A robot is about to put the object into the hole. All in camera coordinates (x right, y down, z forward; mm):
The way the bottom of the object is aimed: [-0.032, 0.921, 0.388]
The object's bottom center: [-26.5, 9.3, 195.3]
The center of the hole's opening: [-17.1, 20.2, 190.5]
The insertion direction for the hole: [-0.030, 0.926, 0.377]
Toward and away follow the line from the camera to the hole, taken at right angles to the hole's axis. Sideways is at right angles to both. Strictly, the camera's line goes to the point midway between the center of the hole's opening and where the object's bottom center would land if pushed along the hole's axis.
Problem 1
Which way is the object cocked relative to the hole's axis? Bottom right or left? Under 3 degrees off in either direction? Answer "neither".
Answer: neither

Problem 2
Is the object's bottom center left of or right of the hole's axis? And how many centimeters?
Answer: 0.9 cm left

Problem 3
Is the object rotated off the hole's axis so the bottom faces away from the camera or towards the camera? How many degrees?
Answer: 1 degree away

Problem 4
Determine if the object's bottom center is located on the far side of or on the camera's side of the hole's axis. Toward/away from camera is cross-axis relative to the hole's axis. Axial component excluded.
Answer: Far side
